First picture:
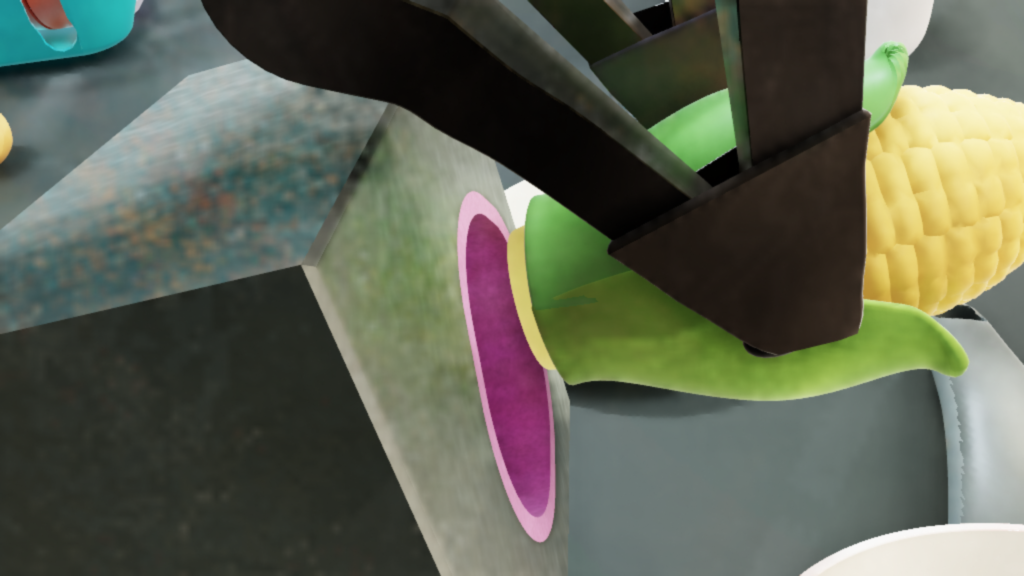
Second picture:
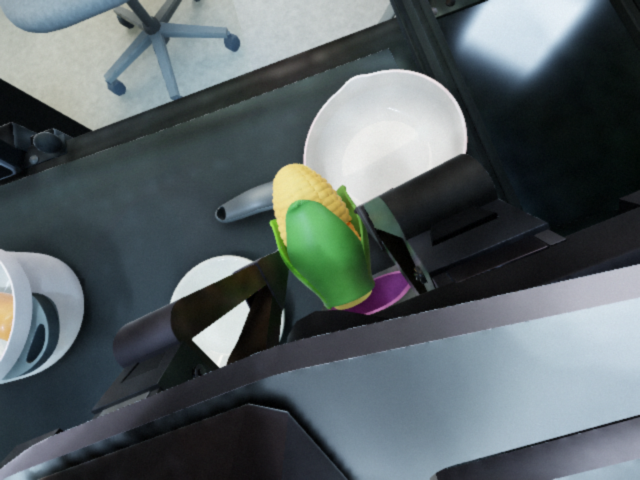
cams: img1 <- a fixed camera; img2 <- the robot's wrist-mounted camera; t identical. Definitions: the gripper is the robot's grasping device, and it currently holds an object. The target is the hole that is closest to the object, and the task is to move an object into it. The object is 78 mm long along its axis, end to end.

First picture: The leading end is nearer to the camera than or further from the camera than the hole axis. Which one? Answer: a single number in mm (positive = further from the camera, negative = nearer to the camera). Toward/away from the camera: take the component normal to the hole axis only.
6
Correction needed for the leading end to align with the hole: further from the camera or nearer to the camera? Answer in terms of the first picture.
nearer
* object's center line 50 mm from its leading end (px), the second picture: [311, 215]
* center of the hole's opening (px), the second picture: [370, 293]
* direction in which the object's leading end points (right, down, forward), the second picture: [0.45, 0.89, 0.11]
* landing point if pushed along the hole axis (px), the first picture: [510, 304]
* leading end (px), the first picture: [528, 300]
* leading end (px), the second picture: [353, 298]
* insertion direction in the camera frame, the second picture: [0.45, 0.89, 0.07]
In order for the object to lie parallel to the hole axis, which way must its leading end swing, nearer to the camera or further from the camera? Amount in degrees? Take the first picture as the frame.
nearer, 2 degrees
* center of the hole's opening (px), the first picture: [514, 360]
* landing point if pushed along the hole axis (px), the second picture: [355, 303]
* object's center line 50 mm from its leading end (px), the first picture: [859, 218]
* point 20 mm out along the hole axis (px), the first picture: [646, 334]
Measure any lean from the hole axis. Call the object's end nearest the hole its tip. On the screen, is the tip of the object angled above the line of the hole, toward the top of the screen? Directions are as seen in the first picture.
No
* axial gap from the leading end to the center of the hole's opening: 3 mm
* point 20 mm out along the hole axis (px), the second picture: [354, 261]
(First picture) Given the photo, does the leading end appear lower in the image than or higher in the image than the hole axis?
higher
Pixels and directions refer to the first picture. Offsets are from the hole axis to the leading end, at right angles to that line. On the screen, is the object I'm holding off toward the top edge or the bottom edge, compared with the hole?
top
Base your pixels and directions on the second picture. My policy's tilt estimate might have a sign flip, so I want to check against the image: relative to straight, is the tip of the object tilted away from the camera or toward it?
The tip is tilted away from the camera.
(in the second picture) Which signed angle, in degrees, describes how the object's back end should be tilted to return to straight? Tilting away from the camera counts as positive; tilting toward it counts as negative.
+3°
